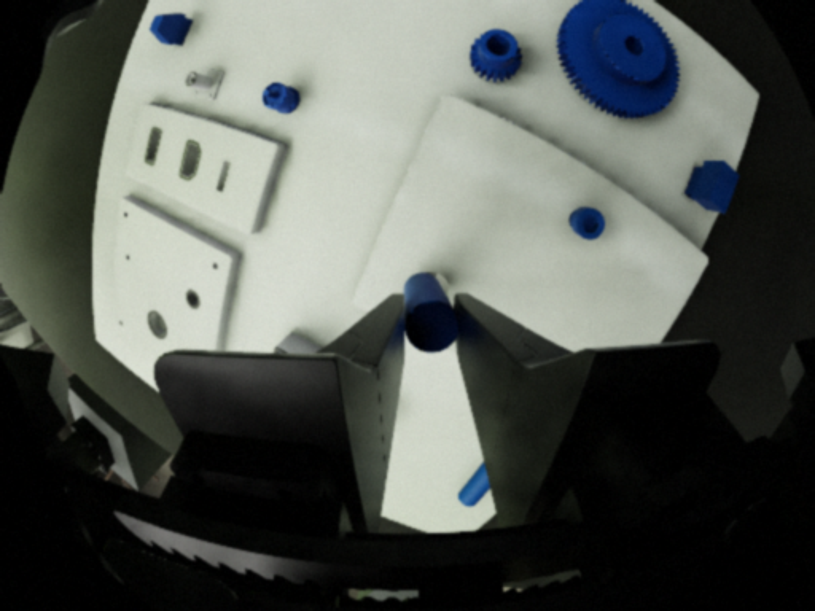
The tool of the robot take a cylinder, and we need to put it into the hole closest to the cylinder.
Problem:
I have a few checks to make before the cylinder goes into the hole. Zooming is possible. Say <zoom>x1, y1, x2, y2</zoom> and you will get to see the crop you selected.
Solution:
<zoom>340, 240, 500, 400</zoom>
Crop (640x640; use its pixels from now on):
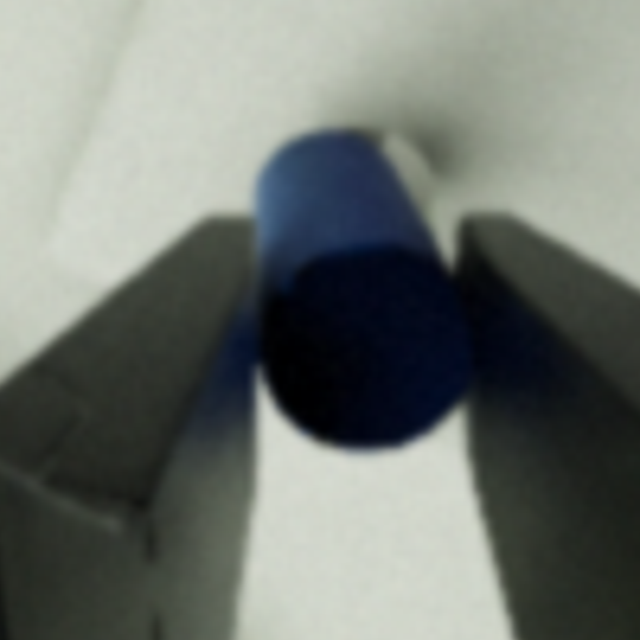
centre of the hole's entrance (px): (361, 202)
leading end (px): (328, 203)
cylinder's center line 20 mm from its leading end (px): (341, 250)
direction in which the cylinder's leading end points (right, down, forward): [-0.02, -0.26, 0.97]
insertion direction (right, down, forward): [0.16, -0.35, 0.92]
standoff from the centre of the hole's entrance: 7.5 mm
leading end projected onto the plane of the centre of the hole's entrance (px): (335, 182)
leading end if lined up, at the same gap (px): (355, 223)

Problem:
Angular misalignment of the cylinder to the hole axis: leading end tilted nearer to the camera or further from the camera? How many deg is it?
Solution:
further, 8°

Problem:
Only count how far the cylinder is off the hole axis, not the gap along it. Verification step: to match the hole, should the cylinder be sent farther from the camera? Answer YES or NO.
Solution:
YES

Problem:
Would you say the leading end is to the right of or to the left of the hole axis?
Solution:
left

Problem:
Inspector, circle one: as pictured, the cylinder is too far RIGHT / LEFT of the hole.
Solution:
Left

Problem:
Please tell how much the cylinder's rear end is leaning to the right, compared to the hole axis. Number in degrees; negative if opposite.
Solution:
+8

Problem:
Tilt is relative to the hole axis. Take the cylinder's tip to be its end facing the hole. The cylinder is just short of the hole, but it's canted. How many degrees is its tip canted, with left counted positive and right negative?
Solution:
+8°
